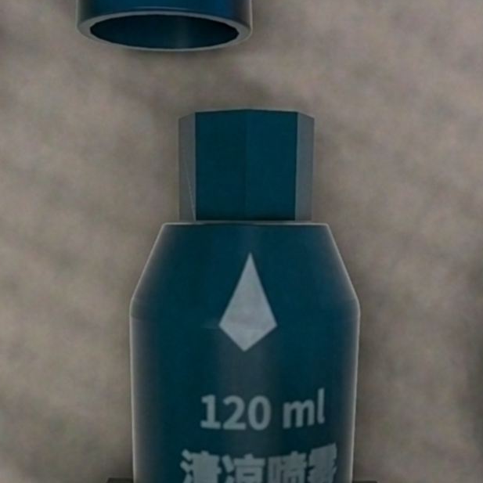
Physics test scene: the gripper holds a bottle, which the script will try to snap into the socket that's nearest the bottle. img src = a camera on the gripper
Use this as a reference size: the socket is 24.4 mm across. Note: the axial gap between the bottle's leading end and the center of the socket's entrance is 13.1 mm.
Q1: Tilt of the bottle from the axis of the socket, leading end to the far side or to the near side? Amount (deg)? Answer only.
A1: 0°

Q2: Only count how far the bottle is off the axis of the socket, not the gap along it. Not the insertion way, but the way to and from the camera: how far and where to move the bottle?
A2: 1.4 mm closer to the camera

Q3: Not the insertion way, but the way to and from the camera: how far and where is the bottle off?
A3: 1.4 mm too far from the camera

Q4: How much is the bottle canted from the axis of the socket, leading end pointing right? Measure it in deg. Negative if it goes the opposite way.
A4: -1

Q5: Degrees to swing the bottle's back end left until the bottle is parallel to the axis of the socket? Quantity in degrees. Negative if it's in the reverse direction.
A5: 1

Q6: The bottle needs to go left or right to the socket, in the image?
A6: Left

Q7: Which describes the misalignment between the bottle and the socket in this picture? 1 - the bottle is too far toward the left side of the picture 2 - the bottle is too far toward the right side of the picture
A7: 2
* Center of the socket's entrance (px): [164, 33]
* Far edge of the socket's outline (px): [168, 48]
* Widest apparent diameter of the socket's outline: 147 px
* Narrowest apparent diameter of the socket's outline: 34 px
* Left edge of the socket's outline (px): [90, 32]
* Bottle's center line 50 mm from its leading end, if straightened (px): [240, 397]
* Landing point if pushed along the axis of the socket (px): [247, 36]
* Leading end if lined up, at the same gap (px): [165, 116]
